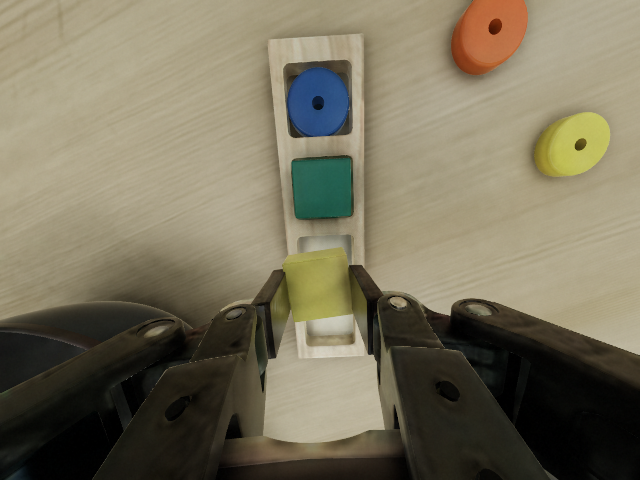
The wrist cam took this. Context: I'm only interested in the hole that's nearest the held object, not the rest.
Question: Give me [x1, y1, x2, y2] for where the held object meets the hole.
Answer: [240, 210, 380, 350]
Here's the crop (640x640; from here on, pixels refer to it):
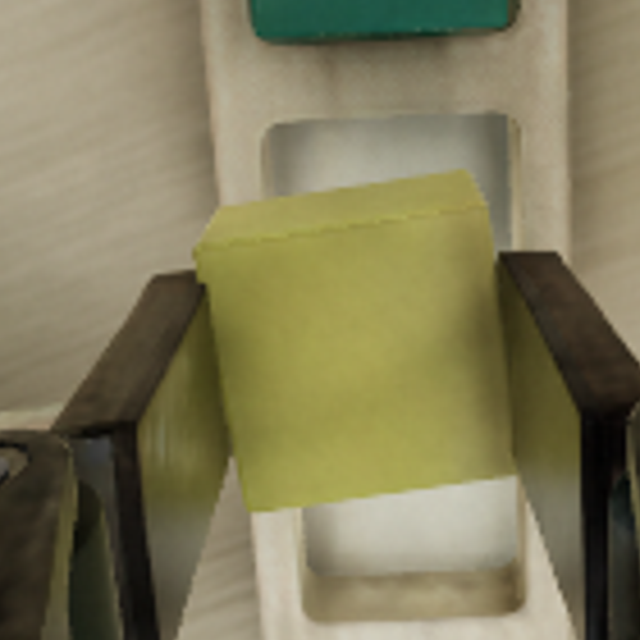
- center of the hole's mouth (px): (396, 238)
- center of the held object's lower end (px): (362, 306)
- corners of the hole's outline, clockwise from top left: (258, 122), (522, 108), (526, 347), (278, 359)
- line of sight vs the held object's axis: 22°
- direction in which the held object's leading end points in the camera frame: [0.00, -0.19, 0.98]
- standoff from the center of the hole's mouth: 26 mm
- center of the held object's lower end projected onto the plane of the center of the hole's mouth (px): (363, 237)
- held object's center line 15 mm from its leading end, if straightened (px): (361, 363)

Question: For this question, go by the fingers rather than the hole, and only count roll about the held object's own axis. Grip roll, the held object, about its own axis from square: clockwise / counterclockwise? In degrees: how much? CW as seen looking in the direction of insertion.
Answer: counterclockwise, 5°

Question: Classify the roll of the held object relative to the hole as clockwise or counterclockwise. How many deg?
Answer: counterclockwise, 6°

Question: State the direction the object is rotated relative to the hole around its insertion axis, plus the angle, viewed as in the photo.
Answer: counterclockwise, 6°
